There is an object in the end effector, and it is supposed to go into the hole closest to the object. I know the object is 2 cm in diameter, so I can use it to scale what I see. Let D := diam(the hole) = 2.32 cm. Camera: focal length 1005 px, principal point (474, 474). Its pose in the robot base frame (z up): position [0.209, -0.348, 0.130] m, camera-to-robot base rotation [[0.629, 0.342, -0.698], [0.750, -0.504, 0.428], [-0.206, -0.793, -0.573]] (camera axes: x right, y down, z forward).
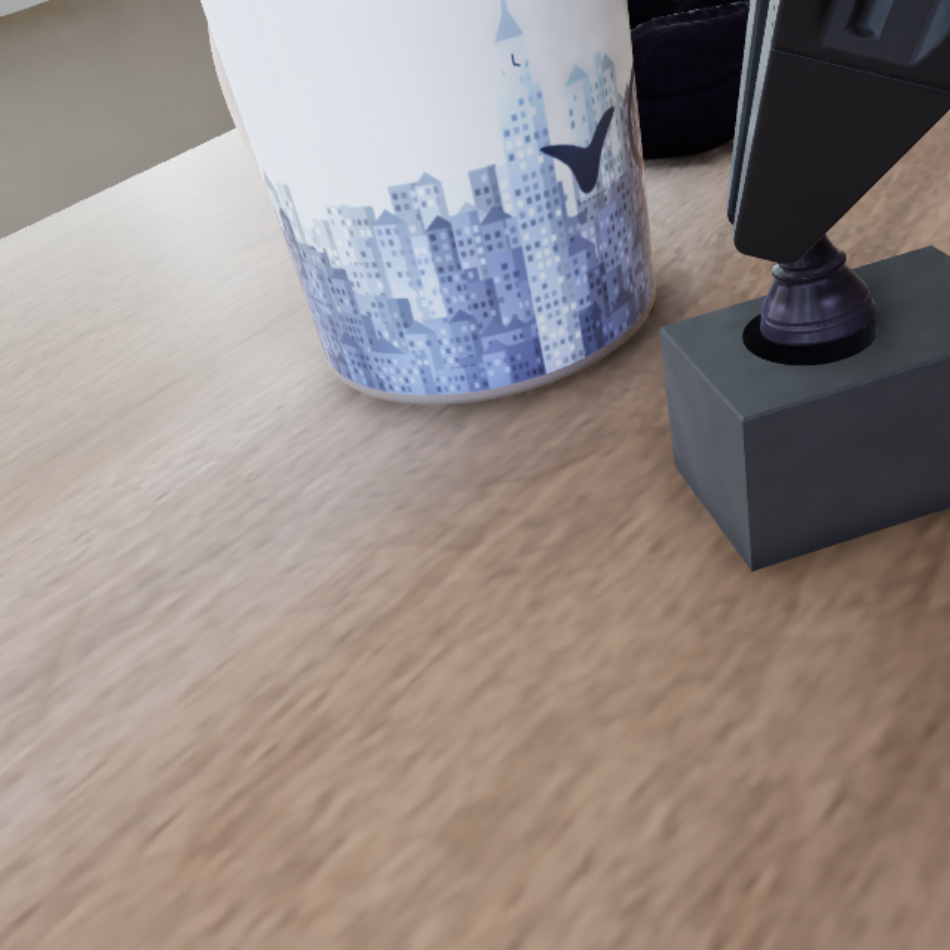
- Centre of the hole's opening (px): (808, 331)
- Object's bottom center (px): (817, 319)
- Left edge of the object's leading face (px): (760, 329)
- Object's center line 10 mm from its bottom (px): (809, 268)
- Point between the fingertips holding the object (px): (763, 246)
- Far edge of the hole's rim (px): (808, 300)
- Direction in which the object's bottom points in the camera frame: [0.31, 0.82, 0.48]
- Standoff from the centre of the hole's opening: 1 mm
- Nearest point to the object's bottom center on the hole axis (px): (808, 325)
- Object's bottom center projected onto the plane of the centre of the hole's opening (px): (817, 325)
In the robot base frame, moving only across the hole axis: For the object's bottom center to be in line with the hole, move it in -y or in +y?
-y
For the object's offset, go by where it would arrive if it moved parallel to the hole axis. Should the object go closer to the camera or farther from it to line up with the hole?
Closer
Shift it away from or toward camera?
Toward
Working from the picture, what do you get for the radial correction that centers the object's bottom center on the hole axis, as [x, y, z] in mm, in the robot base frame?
[-0.1, -2.4, 0.0]
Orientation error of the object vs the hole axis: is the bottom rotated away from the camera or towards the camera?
Towards
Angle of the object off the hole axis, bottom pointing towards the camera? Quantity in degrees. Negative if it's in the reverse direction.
+3
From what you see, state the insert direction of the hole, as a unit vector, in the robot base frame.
[0.00, 0.00, -1.00]
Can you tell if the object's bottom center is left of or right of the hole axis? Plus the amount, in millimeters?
2 mm right
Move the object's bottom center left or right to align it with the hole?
Left
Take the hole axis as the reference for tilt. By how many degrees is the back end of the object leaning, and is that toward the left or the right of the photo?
7°, toward the left.
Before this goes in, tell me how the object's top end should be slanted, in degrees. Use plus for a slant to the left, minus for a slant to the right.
-7°
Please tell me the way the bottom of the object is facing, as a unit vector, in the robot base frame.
[0.14, 0.03, -0.99]
